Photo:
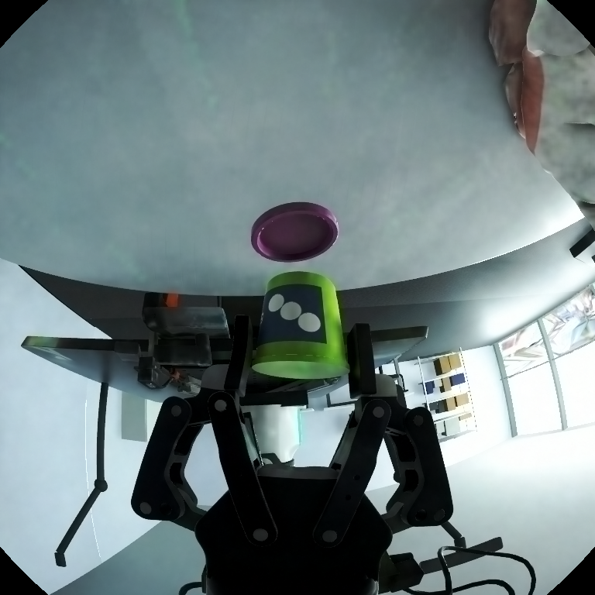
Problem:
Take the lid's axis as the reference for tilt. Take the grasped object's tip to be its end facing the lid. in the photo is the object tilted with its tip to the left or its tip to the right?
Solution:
right

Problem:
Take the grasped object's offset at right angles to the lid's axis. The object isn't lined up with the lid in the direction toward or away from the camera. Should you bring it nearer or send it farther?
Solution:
Nearer

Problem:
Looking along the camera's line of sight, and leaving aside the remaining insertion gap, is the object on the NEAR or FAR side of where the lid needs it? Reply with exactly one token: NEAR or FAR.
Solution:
FAR
